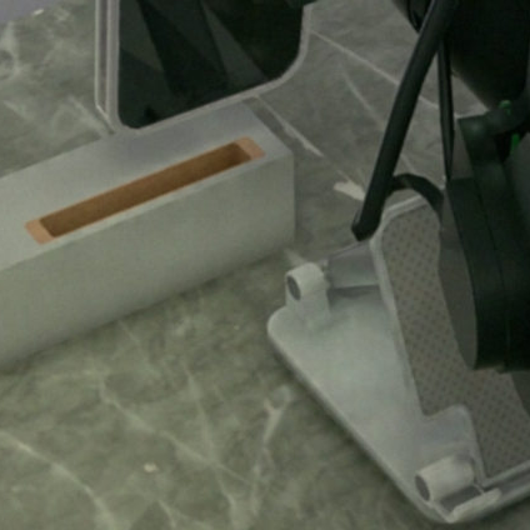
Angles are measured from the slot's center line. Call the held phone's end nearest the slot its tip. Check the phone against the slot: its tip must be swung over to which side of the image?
Right
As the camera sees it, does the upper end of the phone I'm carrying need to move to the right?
No
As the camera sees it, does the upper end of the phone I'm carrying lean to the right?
Yes
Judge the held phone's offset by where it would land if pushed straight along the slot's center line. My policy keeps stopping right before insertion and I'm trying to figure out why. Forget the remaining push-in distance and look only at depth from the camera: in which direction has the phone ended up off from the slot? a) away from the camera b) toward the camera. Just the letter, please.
a
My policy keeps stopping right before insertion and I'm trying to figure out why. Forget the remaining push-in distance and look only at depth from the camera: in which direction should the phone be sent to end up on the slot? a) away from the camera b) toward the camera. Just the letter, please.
b
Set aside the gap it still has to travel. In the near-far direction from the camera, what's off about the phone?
It's too far from the camera.
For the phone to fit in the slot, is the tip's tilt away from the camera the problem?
Yes
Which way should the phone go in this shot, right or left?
It should go left.
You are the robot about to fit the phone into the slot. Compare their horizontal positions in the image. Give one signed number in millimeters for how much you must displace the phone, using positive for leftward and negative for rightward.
+20 mm
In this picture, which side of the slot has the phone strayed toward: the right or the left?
It has strayed toward the right.
